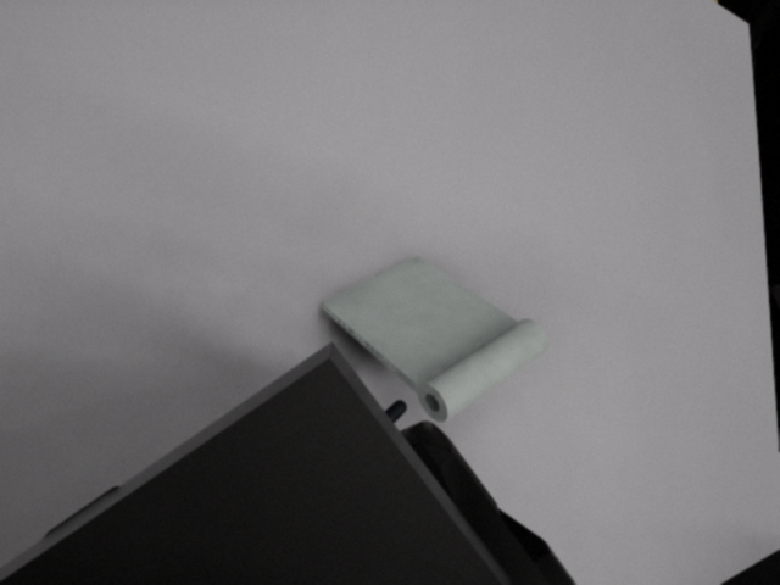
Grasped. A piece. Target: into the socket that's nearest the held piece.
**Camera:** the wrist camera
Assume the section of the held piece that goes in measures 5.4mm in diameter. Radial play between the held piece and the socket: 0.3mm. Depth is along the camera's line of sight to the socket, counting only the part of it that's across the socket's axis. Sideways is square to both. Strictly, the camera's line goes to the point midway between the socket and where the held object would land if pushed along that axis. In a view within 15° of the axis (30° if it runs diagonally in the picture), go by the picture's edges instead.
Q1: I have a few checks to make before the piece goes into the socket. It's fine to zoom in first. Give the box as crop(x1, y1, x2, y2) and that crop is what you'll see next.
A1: crop(390, 320, 520, 450)
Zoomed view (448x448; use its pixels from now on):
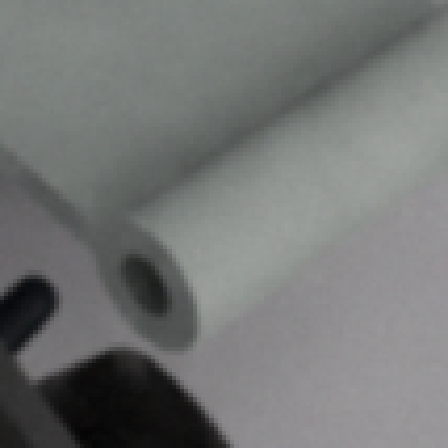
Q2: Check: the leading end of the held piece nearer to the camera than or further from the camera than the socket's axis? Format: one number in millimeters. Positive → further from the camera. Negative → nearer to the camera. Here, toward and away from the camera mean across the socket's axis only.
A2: -4
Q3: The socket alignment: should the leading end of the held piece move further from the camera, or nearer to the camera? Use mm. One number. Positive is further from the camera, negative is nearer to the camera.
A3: 4
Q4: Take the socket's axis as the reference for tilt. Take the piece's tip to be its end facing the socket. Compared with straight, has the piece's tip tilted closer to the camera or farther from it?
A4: Closer to the camera.
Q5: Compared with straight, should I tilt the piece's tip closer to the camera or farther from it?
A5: Farther from the camera.
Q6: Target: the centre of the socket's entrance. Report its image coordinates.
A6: (145, 285)
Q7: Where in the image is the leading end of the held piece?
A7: (50, 284)
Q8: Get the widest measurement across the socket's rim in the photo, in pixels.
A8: 70
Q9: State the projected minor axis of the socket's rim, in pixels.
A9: 34
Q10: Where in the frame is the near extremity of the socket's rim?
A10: (160, 276)
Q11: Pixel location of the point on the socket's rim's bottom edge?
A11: (164, 315)
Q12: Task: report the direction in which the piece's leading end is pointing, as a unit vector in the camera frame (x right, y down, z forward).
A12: [0.72, -0.64, 0.27]
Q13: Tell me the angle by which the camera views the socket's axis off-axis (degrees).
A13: 60
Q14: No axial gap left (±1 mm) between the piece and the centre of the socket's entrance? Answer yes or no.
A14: No
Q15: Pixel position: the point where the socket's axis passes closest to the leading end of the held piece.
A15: (58, 343)
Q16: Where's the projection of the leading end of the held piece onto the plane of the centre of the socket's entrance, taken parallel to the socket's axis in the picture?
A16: (138, 226)
